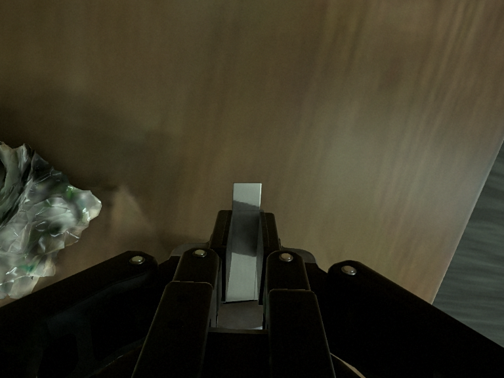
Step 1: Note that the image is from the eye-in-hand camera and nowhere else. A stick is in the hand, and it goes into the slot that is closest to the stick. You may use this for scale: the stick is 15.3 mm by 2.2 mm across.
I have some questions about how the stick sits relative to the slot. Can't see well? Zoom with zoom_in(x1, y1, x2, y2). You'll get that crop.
zoom_in(160, 160, 330, 330)
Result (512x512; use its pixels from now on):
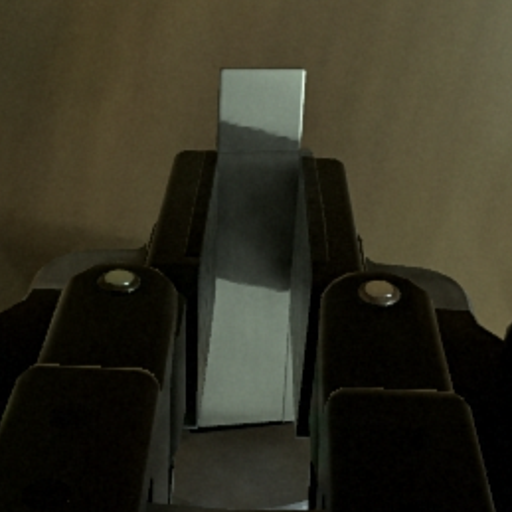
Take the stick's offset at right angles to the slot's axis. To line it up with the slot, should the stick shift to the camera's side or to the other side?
the other side
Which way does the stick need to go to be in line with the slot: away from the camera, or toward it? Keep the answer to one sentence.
It needs to go away from the camera.
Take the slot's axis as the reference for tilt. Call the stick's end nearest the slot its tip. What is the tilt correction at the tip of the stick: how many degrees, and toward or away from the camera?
3° away from the camera
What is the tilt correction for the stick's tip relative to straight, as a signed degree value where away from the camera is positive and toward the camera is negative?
+3°
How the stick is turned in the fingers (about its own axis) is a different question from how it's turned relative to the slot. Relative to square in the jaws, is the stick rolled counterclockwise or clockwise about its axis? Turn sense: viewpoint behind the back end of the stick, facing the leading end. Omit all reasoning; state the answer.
counterclockwise
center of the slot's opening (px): (242, 420)
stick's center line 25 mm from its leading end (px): (252, 270)
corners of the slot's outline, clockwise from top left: (185, 418), (291, 406), (298, 422), (190, 434)
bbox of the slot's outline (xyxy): [185, 406, 298, 434]
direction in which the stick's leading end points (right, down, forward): [-0.06, 0.96, 0.27]
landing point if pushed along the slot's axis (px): (243, 438)
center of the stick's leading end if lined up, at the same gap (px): (242, 403)
